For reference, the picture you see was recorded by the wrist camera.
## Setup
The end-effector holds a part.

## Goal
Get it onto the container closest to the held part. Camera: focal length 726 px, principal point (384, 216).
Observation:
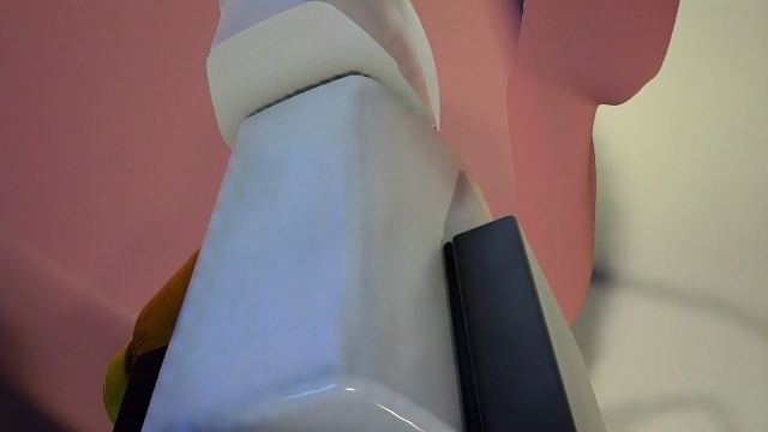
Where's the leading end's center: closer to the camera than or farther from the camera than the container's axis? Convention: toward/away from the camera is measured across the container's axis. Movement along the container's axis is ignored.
Farther
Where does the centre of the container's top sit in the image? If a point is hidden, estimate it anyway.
(340, 157)
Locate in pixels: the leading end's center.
(378, 235)
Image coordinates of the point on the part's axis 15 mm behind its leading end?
(378, 317)
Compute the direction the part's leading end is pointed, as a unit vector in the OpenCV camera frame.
[0.00, -0.61, 0.79]
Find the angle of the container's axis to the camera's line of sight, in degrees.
32.8
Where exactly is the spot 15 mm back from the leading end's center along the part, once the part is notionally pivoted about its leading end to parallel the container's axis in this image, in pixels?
(386, 316)
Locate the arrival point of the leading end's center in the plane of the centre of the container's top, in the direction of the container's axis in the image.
(377, 215)
